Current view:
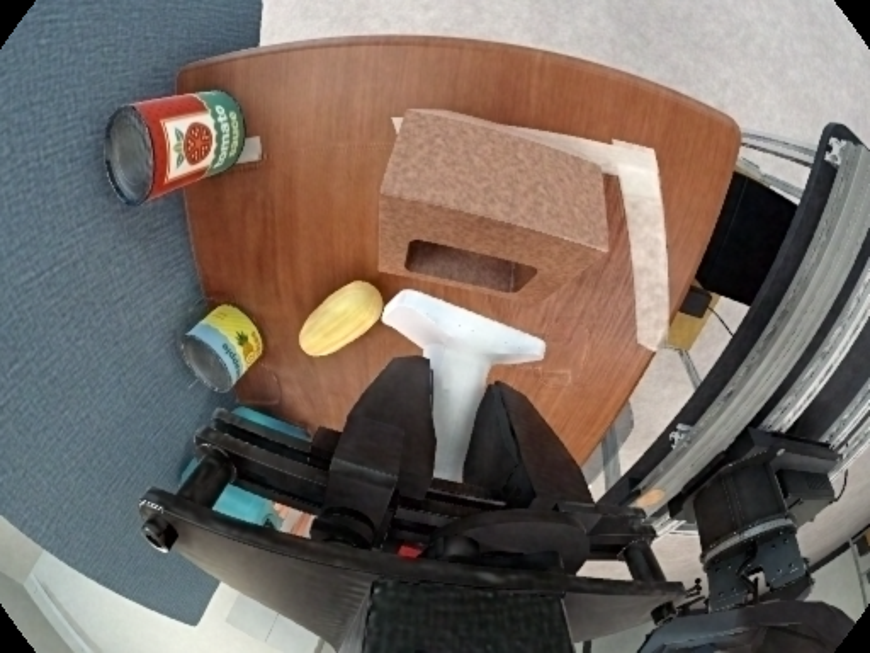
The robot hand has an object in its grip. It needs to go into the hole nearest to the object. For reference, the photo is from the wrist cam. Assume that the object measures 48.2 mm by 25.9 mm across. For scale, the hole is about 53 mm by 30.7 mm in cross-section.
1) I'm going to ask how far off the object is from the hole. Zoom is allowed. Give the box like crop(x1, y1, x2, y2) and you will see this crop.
crop(210, 0, 720, 510)
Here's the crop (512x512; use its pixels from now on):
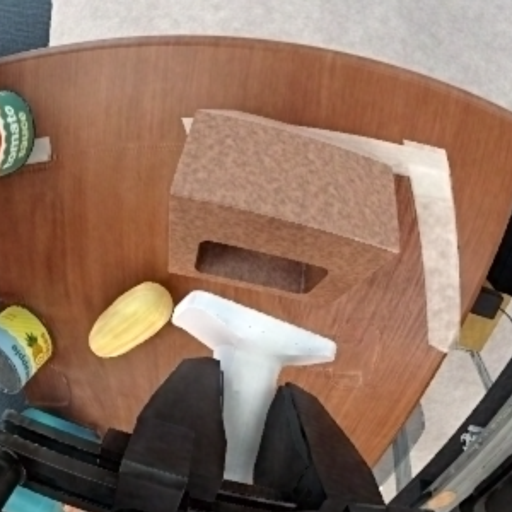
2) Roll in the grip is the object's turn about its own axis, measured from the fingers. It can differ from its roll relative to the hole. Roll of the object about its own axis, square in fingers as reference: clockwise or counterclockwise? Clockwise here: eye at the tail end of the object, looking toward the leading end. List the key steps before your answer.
Across its leading end, its midline runs from x=182, y=298 to x=318, y=349
Square in the fingers, that would run from x=180, y=302 to x=325, y=346
So it's rolled about 12° clockwise
Answer: clockwise
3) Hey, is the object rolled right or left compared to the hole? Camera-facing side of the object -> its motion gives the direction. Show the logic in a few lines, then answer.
Across its leading end, its midline runs from x=182, y=298 to x=318, y=349
Matched to the hole, that would run from x=180, y=303 to x=326, y=346
So it's rolled about 13° right
Answer: right
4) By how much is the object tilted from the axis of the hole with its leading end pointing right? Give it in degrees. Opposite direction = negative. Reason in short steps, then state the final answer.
Leading end at x=256, y=325
30 mm back along its center line: x=232, y=421
If it were straight, that would be at x=241, y=423
The difference has a component of 9.3 px left
At about 3.43 px/mm, that's 9.3 / 3.43 = 2.7 mm
Its tail end leans asin(2.7 / 30) = 5° that way, so its leading end points right
Answer: 5
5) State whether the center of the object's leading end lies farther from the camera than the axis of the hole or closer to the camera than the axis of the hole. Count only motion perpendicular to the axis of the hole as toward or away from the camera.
closer
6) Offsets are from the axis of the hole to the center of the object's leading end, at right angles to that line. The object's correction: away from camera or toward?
Away from the camera.
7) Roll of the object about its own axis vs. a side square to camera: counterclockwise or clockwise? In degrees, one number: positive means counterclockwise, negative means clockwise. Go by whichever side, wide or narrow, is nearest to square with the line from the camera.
-22
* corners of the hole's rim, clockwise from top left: x=199, y=238, x=332, y=269, x=305, y=295, x=193, y=271
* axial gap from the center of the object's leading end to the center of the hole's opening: 32.8 mm
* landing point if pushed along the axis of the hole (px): x=268, y=234
